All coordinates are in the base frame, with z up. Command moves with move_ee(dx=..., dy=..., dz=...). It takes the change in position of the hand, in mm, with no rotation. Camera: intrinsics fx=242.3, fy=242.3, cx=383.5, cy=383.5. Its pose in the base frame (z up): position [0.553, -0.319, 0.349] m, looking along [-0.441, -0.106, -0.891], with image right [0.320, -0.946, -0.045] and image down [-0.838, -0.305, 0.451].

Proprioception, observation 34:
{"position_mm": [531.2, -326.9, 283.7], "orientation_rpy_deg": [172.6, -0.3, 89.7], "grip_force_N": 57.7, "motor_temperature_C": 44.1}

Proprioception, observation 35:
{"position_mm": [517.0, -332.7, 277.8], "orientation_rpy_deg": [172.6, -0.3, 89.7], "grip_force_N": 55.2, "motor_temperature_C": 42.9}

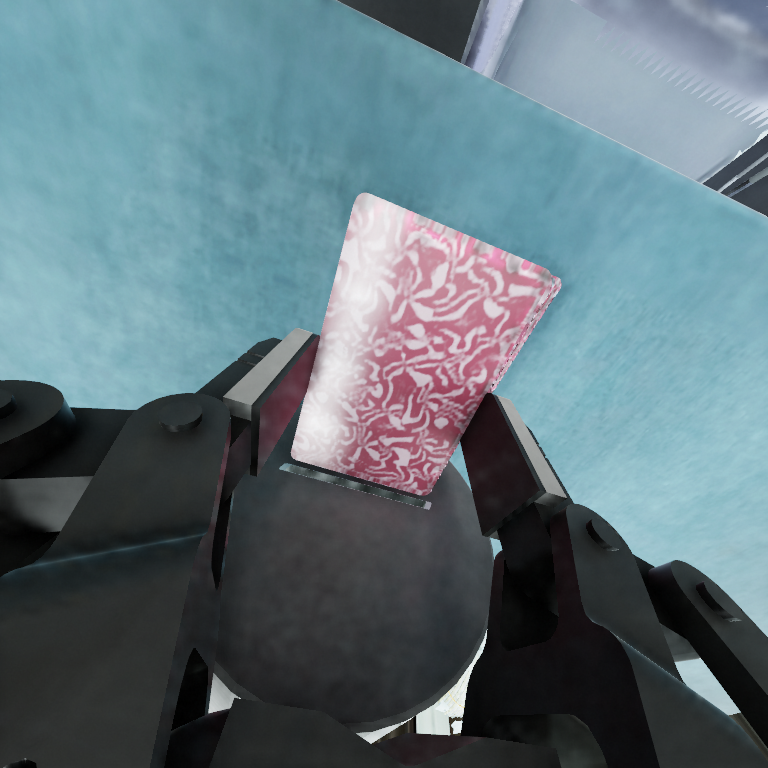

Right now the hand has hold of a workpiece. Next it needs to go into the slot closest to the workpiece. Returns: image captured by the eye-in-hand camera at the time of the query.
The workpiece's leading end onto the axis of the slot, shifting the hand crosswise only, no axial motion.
move_ee(dx=0.0, dy=-0.2, dz=-0.1)
